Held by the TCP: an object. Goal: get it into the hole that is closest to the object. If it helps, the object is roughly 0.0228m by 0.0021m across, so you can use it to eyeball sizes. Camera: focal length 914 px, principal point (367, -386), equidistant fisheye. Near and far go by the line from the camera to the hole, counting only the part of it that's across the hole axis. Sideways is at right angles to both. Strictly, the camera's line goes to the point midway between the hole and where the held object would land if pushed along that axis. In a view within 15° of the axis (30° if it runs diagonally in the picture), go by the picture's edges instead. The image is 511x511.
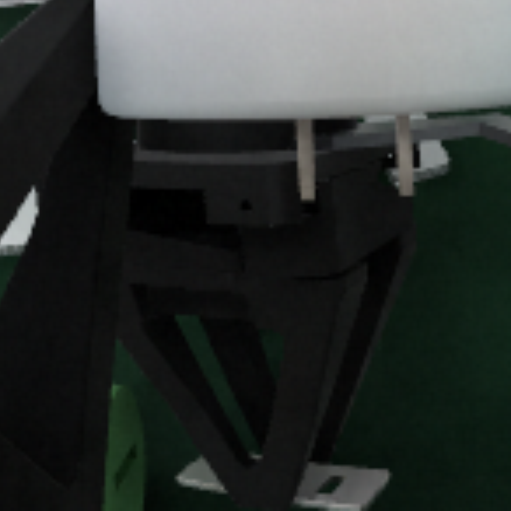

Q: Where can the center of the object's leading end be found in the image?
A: (194, 464)
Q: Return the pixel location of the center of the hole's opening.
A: (125, 466)
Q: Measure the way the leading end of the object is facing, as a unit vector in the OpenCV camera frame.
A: [-0.95, 0.17, 0.25]
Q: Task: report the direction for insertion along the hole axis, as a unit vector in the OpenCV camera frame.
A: [-1.00, 0.05, -0.05]
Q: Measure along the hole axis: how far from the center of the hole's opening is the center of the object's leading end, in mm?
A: 17.9 mm
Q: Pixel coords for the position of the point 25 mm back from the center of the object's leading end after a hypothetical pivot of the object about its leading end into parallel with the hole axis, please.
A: (288, 465)
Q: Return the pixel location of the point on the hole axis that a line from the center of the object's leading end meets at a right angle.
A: (192, 470)
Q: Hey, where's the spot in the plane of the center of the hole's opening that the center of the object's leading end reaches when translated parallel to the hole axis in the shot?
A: (129, 461)
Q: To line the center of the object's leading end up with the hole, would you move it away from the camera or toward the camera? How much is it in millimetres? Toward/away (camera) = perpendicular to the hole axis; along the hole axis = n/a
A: Hard to tell from this view: probably between 13.0 mm toward and 4.0 mm away. I'd look again from closer, or from another side.
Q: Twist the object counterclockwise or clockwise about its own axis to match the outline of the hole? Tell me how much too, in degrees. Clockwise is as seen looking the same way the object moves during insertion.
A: 0.9° clockwise
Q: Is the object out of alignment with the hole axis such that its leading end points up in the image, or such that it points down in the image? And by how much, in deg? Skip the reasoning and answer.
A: 9.8° up
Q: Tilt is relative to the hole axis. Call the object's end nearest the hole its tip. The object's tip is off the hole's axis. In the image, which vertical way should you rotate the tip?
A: Down
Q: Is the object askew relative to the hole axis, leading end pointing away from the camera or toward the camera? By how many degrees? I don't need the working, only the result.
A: 16.6° away
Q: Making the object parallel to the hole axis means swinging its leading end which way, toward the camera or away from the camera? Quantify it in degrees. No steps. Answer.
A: 16.6° toward
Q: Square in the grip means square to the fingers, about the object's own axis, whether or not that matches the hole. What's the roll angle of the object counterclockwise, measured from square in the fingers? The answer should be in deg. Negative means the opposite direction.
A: 0.9
